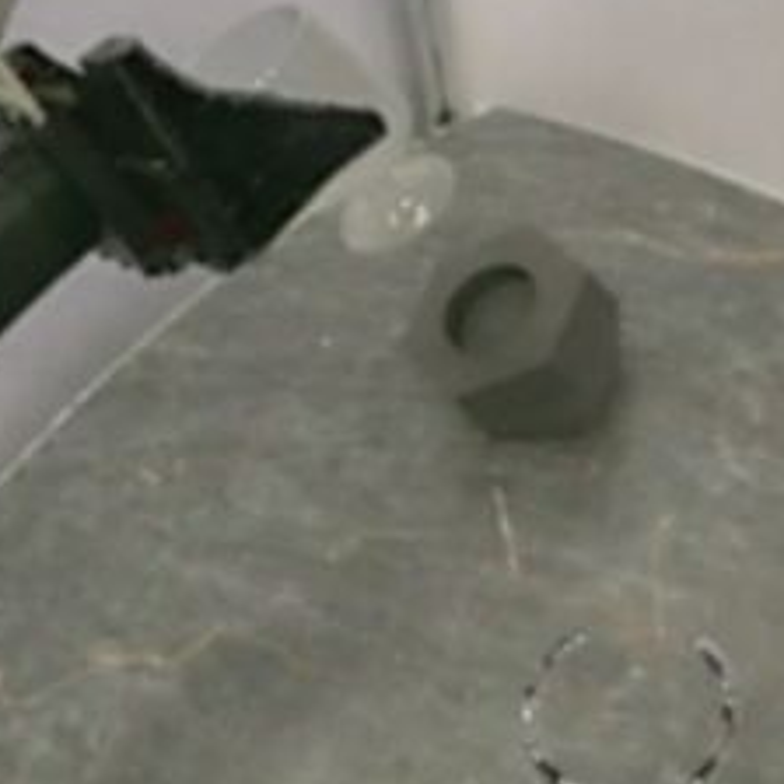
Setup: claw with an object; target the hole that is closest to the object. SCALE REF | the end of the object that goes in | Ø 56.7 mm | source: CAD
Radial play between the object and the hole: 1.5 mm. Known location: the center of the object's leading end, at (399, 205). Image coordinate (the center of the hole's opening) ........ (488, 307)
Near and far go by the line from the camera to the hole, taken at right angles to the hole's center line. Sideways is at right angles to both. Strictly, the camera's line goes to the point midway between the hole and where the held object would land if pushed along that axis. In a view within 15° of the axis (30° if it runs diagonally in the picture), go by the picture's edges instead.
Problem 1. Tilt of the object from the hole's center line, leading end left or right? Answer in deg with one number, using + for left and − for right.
5

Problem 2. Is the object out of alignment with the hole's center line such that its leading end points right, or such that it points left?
Left

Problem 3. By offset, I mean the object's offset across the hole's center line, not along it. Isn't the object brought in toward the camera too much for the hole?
Yes

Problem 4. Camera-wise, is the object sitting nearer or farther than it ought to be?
nearer
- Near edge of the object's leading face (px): (431, 226)
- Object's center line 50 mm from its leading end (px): (331, 146)
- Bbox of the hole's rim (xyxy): [442, 263, 536, 352]
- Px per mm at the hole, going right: 1.8

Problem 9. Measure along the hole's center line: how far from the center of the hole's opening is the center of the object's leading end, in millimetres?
Unclear from this far: probably 72 to 130 mm. A closer look would settle it.
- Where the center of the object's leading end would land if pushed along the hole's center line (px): (537, 310)
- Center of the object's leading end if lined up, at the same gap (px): (346, 209)
